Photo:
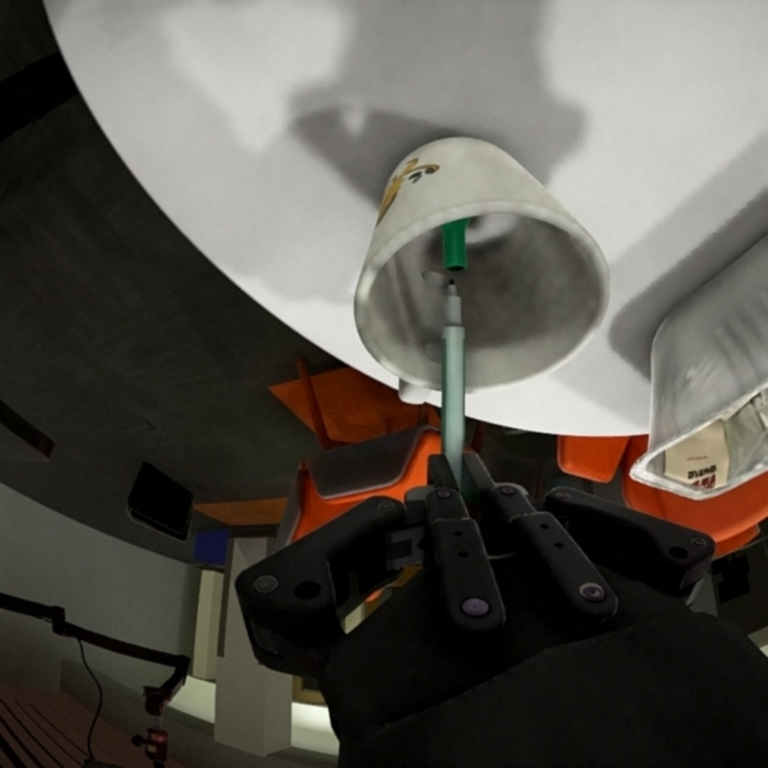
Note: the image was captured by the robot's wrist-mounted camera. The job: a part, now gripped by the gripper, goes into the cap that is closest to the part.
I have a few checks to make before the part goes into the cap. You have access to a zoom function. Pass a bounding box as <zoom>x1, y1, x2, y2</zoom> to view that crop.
<zoom>390, 240, 510, 360</zoom>
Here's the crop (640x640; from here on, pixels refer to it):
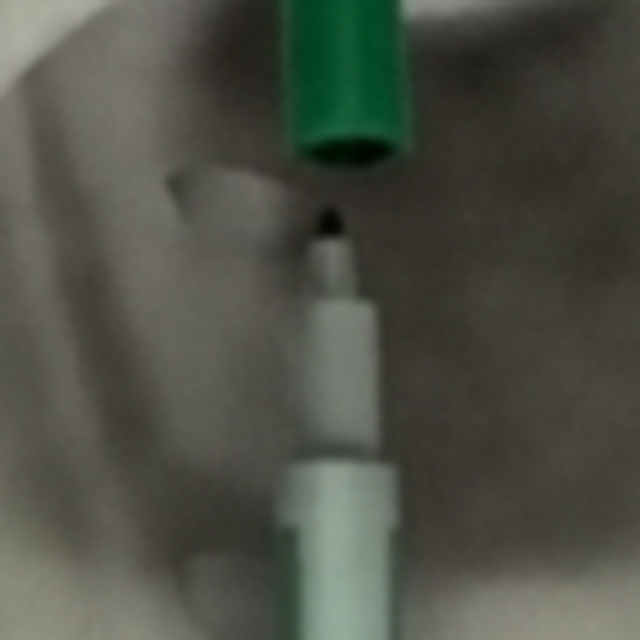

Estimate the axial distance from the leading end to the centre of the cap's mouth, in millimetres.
6 mm

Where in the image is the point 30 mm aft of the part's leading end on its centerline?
[336, 574]

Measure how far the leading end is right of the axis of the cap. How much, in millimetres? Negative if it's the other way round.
-2

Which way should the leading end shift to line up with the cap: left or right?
Right

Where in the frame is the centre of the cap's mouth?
[350, 151]

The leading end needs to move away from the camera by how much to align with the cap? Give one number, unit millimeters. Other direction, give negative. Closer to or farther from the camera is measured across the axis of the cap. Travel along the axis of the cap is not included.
4

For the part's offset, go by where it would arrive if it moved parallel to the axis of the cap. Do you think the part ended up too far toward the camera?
Yes

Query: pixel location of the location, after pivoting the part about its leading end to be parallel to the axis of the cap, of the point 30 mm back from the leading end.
[340, 571]

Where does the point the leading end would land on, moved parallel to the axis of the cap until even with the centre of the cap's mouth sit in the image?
[326, 137]

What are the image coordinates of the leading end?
[329, 206]
